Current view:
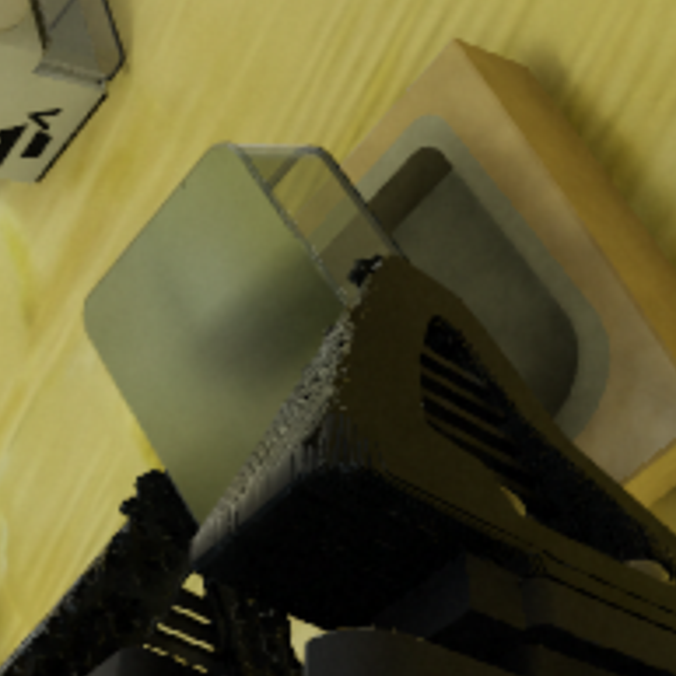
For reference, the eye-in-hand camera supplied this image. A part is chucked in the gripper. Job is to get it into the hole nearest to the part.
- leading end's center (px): (322, 353)
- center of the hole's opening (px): (419, 335)
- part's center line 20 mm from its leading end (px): (248, 370)
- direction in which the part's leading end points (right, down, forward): [0.61, 0.06, 0.79]
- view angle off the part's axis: 37°
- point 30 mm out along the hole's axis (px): (306, 327)
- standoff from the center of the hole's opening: 25.4 mm
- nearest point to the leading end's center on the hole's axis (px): (325, 329)
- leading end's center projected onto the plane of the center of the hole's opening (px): (417, 357)

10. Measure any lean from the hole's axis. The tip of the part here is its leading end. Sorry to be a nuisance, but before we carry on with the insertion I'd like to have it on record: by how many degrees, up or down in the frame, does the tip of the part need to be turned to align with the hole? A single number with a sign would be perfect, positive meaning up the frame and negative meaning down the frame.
-10°

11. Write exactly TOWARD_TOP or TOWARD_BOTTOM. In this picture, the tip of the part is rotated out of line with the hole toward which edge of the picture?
TOWARD_TOP

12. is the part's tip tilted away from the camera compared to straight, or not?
yes

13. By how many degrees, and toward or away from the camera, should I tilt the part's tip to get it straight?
9 degrees, toward the camera.

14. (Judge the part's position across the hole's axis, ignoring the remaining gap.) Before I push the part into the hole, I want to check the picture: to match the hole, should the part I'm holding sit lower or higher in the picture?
higher

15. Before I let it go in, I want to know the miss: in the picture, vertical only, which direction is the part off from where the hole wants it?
Down
